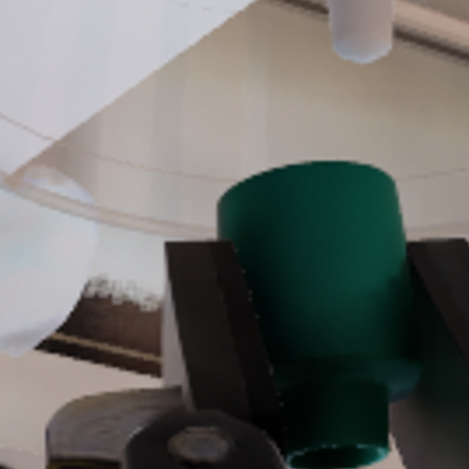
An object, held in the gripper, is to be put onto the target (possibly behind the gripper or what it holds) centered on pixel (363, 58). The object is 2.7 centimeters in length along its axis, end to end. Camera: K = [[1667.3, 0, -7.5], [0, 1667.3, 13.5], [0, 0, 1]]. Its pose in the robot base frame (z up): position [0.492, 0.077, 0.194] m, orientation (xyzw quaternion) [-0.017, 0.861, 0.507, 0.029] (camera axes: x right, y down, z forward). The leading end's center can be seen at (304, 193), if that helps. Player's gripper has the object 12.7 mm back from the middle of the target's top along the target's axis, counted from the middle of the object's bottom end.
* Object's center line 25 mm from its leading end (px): (331, 435)
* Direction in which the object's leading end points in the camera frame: [0.00, -0.86, 0.52]
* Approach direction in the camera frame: [0.07, -0.87, 0.48]
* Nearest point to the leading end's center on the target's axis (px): (368, 173)

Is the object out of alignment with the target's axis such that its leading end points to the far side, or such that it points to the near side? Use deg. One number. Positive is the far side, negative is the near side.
1

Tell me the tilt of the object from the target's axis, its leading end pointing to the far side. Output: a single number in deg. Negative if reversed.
1

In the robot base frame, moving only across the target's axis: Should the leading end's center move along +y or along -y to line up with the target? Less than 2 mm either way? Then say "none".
-y

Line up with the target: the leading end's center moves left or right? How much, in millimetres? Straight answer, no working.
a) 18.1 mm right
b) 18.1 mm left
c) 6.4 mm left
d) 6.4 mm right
d

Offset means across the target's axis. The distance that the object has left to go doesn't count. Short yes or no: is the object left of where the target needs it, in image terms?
Yes

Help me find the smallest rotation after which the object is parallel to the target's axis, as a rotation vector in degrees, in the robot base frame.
[-2, 4, 0]

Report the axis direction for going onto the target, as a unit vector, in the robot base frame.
[0.00, 0.00, -1.00]

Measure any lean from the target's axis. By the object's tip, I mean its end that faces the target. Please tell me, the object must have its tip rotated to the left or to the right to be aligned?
To the right.

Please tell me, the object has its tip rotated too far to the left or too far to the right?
Too far to the left.

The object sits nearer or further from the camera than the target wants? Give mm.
Further, 5.0 mm.

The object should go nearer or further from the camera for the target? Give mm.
Nearer, 5.0 mm.
